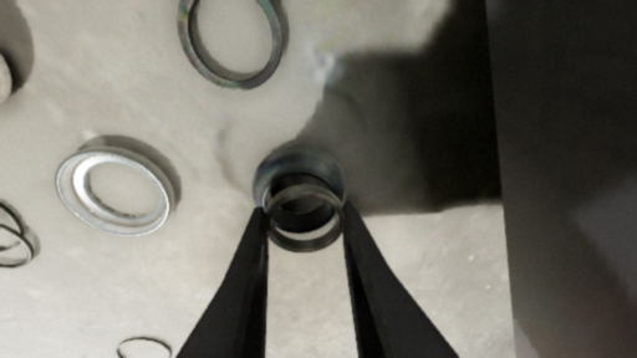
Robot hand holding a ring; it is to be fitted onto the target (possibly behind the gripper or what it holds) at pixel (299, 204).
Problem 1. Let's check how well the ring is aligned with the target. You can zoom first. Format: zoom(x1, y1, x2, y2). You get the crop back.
zoom(230, 110, 400, 280)
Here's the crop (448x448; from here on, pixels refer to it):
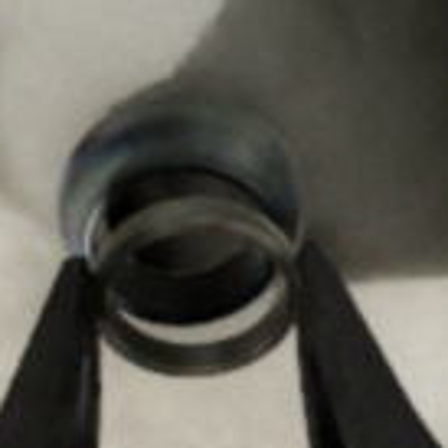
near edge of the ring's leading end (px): [193, 196]
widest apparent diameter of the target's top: 209 px
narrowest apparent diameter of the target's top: 172 px
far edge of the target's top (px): [187, 330]
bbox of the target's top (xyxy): [77, 155, 285, 330]
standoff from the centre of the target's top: 4.7 mm
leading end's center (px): [196, 281]
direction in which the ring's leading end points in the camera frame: [-0.09, -0.52, 0.85]
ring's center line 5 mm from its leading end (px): [197, 301]
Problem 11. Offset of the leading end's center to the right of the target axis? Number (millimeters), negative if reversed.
+2.0
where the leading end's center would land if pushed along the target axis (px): [195, 265]
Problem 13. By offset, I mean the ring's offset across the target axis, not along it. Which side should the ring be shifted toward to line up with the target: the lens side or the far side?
the lens side
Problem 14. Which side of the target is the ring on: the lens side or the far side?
the far side
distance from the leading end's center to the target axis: 4.1 mm
